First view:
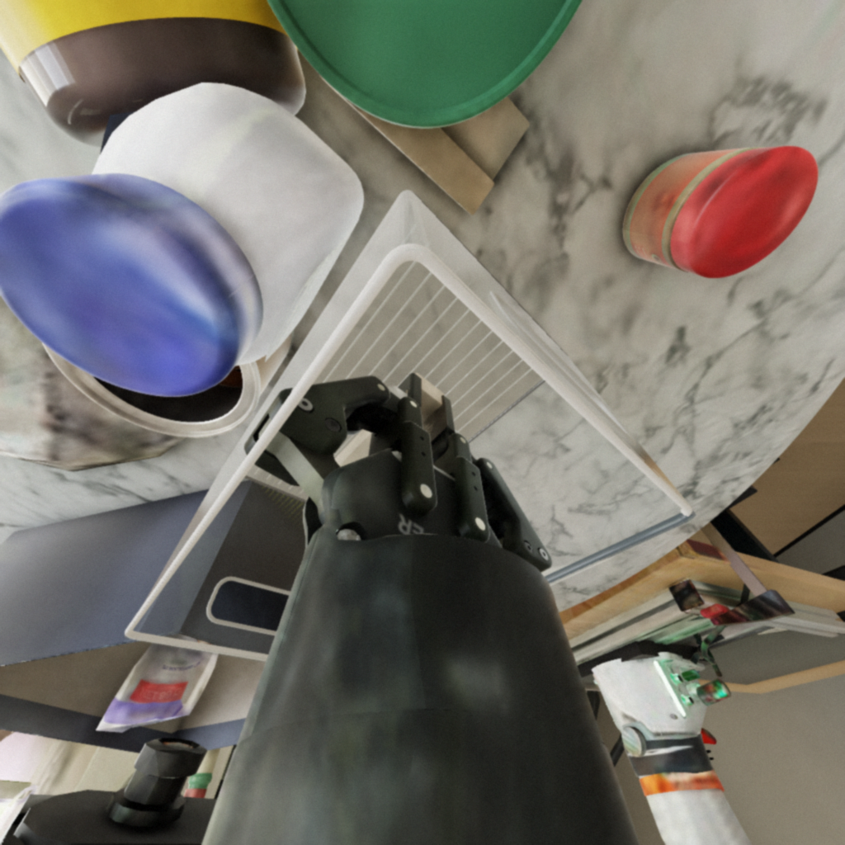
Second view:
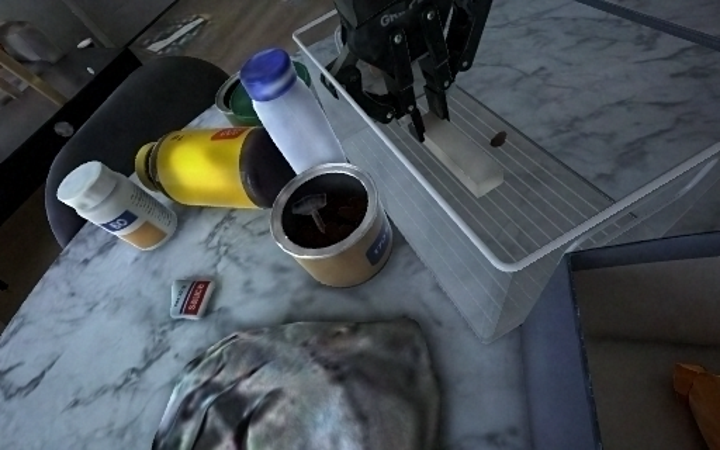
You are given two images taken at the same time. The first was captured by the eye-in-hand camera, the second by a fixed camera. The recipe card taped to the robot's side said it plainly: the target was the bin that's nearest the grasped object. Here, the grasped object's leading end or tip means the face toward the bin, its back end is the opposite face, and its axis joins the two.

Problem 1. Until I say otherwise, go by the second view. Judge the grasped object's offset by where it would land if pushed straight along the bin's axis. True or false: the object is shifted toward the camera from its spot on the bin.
False
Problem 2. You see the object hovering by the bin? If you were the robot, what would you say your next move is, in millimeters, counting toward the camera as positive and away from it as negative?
+8.4 mm
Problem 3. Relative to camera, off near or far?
Far
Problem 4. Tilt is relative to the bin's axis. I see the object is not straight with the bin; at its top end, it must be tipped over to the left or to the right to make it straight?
It must be tipped to the right.
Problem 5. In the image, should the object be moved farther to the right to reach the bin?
Yes
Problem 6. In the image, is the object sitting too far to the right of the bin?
No
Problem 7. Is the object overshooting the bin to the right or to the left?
left
